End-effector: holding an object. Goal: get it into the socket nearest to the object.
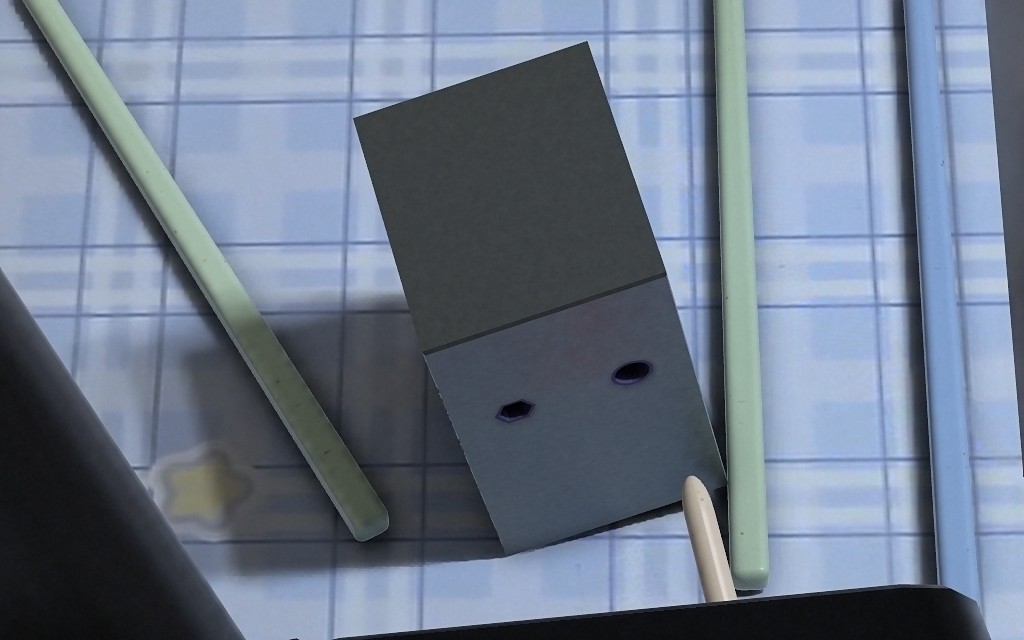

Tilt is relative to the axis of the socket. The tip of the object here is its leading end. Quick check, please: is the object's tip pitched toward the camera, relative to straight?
Yes
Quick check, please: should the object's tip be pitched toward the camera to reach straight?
No
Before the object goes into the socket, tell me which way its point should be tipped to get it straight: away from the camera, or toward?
Away
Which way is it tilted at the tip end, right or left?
right
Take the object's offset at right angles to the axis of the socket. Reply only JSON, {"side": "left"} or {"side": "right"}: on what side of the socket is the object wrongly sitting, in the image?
{"side": "right"}
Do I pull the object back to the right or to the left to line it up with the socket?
left
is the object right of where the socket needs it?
yes
